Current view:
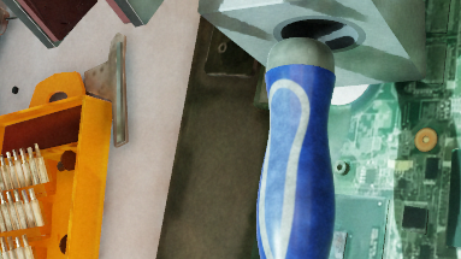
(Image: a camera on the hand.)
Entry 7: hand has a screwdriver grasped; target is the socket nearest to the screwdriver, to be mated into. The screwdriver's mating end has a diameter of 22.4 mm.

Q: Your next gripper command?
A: Move the screwdriver 6 mm to the right and 5 mm toward the viewer. Then slide it straight in.
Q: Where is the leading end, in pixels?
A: (301, 42)
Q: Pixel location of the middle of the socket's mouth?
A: (319, 35)
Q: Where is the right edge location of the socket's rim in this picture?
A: (358, 37)
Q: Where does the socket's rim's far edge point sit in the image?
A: (318, 50)
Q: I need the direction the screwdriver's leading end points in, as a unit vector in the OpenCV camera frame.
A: [0.02, -0.95, 0.30]
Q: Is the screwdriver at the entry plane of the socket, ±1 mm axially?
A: yes
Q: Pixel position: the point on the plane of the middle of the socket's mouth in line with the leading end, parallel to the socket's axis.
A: (301, 40)
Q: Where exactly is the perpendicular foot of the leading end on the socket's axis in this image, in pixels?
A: (319, 38)
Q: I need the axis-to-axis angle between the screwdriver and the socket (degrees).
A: 1
